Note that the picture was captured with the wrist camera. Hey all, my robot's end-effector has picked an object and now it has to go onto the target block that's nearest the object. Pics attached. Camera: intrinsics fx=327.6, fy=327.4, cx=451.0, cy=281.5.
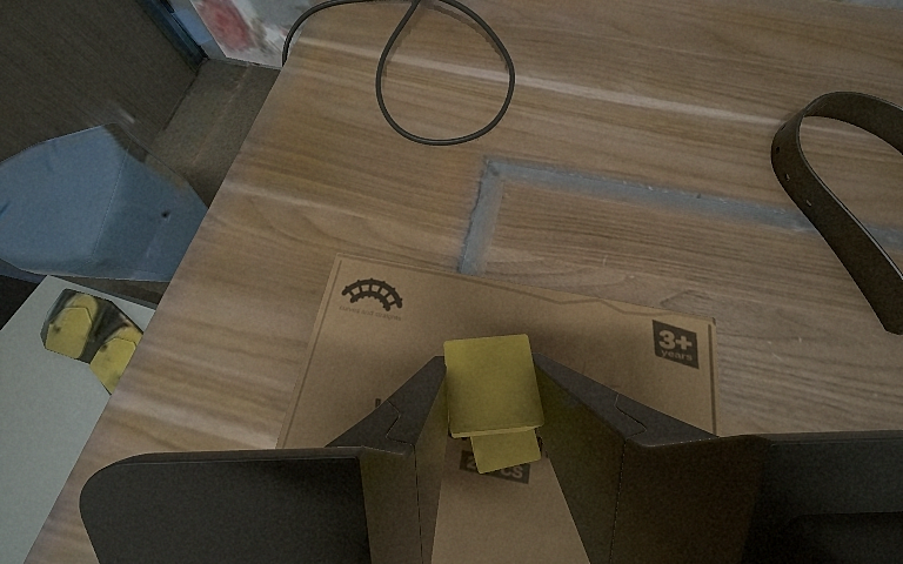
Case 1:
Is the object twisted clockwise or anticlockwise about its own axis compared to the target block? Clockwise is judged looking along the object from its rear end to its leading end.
clockwise
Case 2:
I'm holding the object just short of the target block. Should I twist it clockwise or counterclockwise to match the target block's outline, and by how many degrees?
Counterclockwise, 7 degrees.
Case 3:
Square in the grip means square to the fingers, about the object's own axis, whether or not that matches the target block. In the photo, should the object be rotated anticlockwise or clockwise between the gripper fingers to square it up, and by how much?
It should be rotated 3° clockwise between the fingers.
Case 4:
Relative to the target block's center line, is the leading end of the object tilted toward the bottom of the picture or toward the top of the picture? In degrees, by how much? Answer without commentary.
10° down
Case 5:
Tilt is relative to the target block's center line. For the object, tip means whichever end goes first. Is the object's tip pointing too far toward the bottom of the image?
Yes
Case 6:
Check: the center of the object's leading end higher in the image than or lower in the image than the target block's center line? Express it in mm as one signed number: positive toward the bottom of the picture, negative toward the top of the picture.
-15
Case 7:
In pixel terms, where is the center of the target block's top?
[502, 432]
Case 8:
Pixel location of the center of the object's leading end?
[485, 394]
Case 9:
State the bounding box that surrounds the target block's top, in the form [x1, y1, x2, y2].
[464, 391, 542, 475]
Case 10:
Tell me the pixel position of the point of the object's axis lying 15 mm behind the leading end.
[488, 386]
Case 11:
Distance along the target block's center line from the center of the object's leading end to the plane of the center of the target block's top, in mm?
Can't tell exactly from nearly end-on: about 19 to 35 mm. A look from the side would help.
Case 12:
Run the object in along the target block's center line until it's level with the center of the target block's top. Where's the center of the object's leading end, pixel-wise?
[480, 393]
